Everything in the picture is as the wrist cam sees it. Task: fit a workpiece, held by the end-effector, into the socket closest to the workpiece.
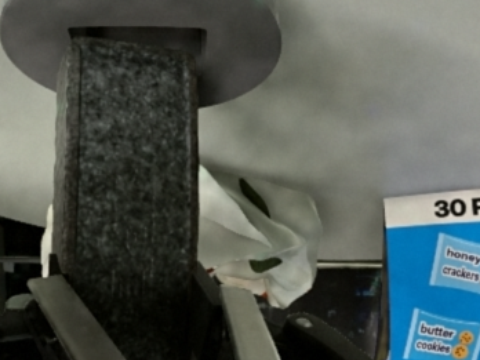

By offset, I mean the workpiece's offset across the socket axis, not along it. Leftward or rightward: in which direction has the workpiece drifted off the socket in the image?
Leftward

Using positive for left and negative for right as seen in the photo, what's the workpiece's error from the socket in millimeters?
+6.2 mm

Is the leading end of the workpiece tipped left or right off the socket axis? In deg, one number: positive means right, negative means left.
-3

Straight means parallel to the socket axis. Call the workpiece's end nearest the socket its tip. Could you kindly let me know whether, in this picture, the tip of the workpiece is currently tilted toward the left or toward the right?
The tip is tilted toward the left.

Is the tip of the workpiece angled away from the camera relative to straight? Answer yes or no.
no

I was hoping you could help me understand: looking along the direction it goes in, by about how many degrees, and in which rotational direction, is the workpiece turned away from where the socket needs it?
21° clockwise

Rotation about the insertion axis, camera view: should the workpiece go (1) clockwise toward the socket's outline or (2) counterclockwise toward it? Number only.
2

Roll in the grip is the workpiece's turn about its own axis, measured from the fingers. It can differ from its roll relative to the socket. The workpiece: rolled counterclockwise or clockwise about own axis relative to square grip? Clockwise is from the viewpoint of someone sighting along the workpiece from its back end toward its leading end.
Clockwise

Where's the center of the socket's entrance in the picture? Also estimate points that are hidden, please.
(139, 51)

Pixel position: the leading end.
(123, 57)

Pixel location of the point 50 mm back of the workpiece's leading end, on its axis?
(123, 181)

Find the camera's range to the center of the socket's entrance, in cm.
19.1 cm

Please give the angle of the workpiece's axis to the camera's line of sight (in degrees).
65°

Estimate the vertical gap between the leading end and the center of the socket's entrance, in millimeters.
3.7 mm

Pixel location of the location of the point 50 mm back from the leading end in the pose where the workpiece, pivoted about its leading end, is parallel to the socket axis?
(116, 176)

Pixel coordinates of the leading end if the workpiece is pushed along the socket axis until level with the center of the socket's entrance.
(124, 50)
